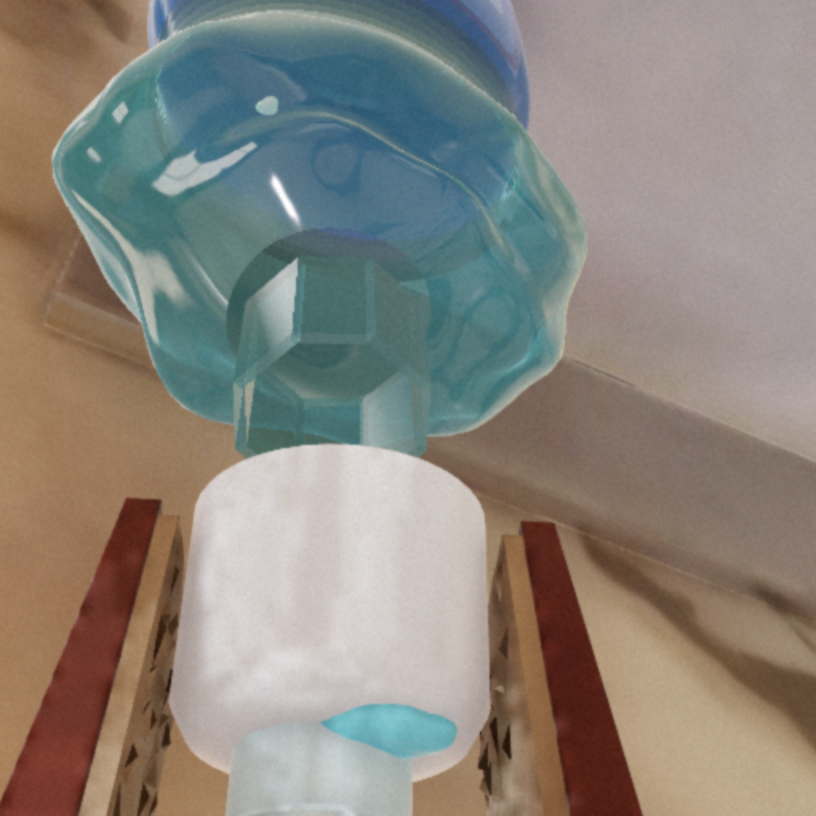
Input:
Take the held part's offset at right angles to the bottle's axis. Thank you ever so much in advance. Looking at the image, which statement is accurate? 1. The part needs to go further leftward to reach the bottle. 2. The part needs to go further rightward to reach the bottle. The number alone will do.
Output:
1

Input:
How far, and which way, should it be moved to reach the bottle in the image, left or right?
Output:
1.2 mm left

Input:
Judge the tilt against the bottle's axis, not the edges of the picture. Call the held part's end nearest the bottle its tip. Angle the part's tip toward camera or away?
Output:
away

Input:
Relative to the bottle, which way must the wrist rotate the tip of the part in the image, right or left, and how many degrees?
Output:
Left, 2 degrees

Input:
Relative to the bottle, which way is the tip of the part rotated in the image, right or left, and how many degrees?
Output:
Right, 2 degrees

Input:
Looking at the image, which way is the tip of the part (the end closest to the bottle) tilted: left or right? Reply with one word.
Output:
right
